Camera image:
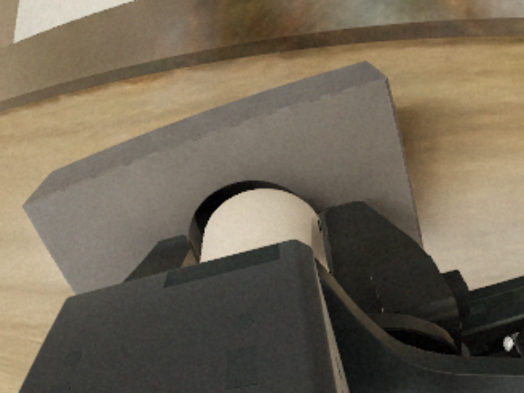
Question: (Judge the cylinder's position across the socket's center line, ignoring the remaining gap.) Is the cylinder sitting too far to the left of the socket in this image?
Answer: No
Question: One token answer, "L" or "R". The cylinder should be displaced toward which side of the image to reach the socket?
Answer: L
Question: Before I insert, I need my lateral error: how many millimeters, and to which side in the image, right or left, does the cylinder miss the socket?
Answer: 2.8 mm, right
